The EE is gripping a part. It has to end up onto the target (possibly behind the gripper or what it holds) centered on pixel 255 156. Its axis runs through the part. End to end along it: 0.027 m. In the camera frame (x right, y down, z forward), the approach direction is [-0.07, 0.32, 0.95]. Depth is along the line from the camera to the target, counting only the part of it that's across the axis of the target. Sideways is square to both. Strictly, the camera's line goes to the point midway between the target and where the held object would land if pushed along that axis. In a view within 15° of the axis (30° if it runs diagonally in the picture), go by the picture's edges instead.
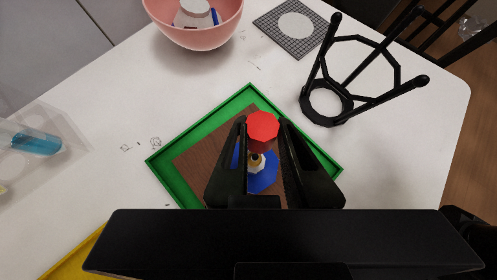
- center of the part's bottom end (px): (258,140)
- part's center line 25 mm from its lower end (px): (261,126)
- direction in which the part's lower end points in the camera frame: [-0.02, 0.39, 0.92]
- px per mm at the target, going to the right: 1.1
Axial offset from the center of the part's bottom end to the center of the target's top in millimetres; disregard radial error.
Unclear when looking along the axis: probably 7 to 23 mm. A side view would settle it.
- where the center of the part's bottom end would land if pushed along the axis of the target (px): (256,146)
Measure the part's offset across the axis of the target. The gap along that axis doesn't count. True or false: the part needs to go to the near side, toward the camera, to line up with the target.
True
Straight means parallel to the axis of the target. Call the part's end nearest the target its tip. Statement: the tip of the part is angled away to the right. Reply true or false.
true
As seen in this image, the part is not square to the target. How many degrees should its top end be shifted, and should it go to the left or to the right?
4 degrees, to the right
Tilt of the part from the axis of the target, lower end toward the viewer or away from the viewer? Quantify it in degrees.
toward, 3°
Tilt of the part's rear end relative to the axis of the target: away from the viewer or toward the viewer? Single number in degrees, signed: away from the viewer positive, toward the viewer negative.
+3
